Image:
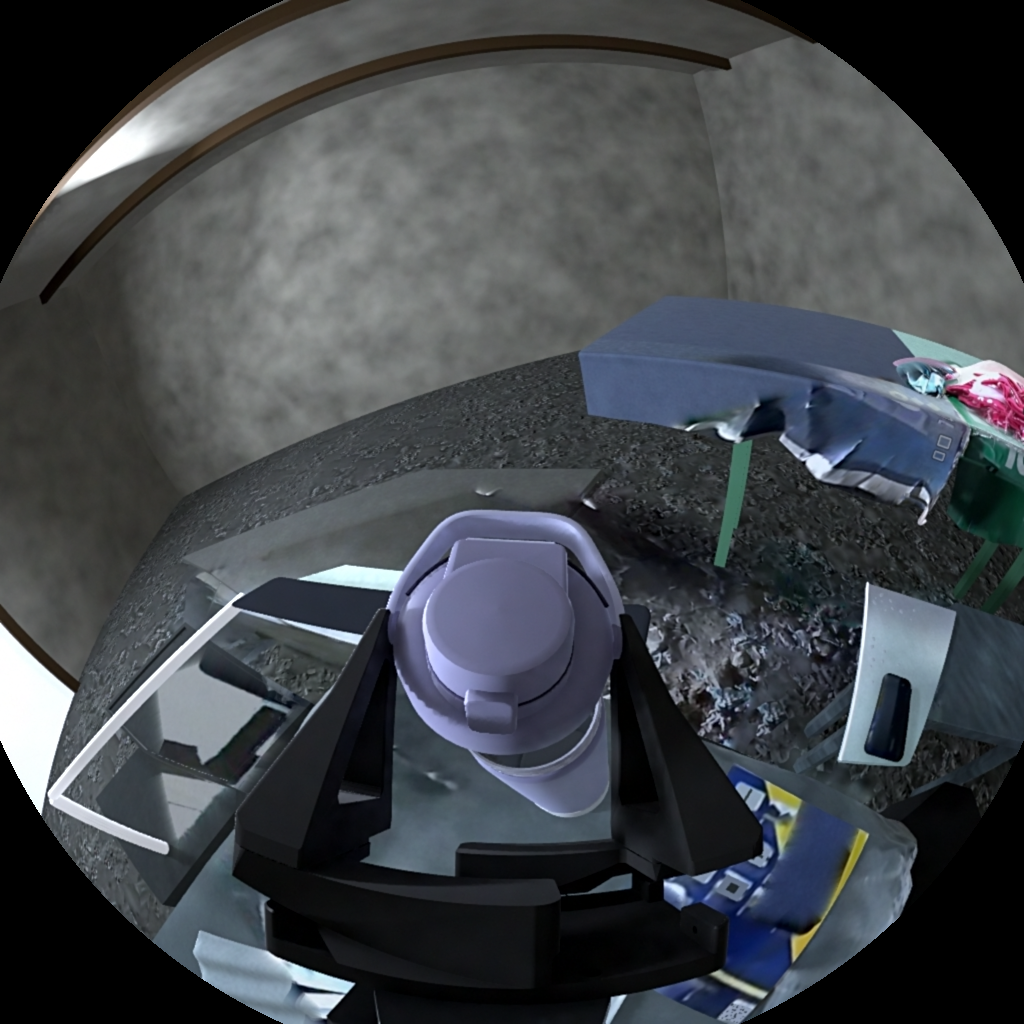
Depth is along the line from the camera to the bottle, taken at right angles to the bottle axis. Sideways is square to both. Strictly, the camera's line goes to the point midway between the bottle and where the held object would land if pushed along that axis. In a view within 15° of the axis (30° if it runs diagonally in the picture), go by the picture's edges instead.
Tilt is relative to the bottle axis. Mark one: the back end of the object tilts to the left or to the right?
right
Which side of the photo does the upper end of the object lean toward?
The right.
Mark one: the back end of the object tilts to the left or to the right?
right
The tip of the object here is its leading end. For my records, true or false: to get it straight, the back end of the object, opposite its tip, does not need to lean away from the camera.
False
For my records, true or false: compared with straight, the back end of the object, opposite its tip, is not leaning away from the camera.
True
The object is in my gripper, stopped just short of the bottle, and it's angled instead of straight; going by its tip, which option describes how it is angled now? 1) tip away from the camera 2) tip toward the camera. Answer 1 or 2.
1
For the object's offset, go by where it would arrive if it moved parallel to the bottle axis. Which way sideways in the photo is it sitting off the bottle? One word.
right
